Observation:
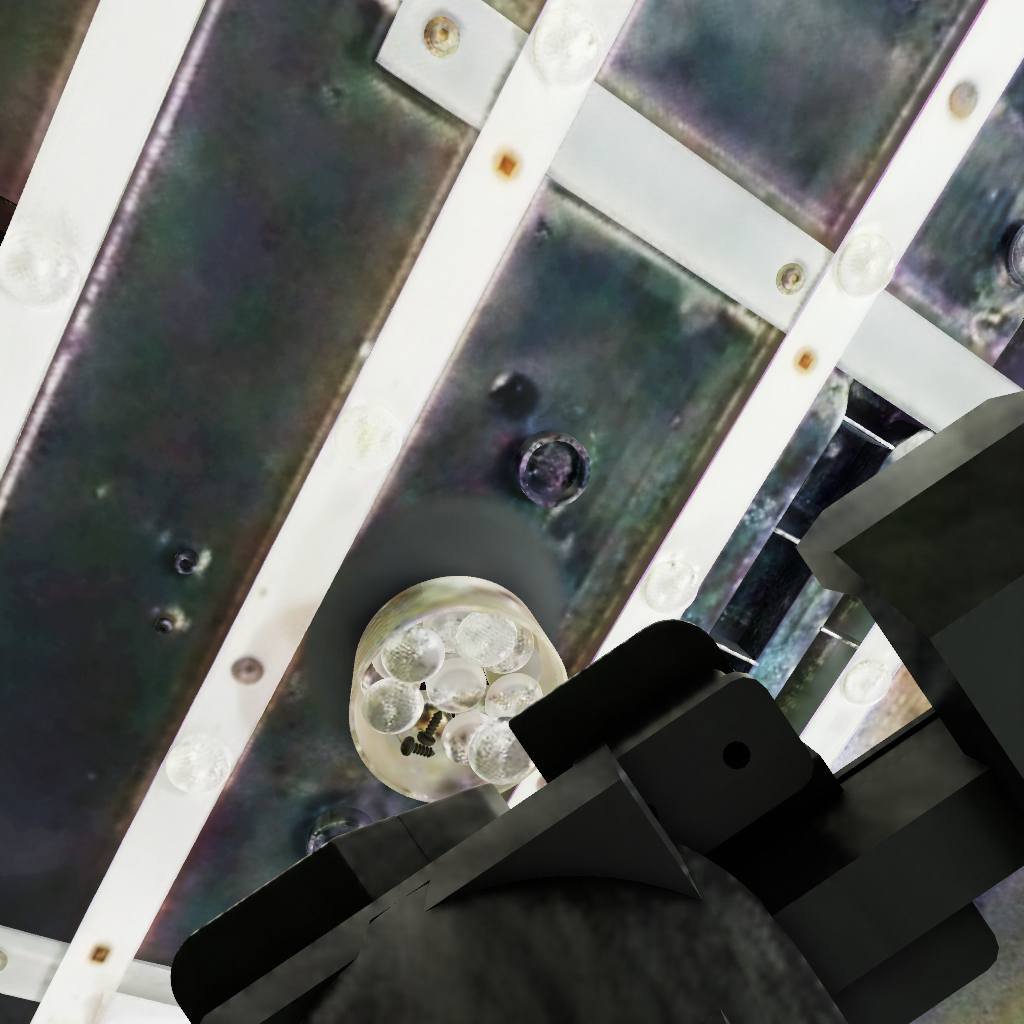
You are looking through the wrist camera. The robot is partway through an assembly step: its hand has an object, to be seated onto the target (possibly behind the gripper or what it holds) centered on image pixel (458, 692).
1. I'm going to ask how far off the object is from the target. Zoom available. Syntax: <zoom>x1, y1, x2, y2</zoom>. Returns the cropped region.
<zoom>370, 610, 600, 840</zoom>
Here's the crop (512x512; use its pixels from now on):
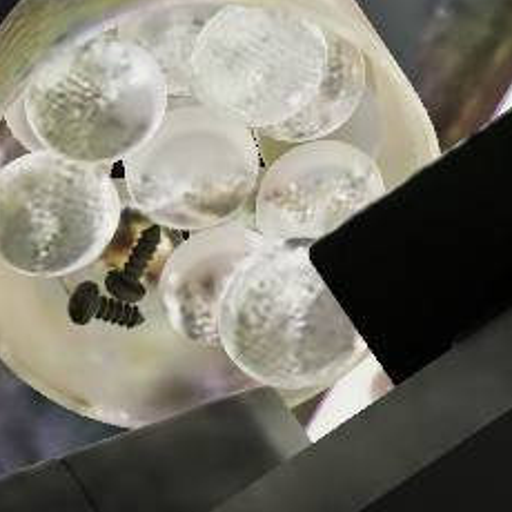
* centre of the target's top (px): (196, 183)
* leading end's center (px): (296, 308)
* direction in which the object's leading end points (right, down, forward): [-0.14, -0.20, 0.97]
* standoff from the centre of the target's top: 31.7 mm
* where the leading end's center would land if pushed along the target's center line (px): (248, 149)

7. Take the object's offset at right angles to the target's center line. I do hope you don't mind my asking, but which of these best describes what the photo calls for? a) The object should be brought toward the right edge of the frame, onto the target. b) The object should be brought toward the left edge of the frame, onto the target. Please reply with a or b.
b

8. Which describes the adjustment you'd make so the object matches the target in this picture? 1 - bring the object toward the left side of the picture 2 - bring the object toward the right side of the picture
1

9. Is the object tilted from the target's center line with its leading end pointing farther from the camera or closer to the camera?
farther

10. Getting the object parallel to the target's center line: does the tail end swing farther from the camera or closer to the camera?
farther

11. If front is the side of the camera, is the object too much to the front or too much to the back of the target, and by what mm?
Too much to the front, 2.3 mm.
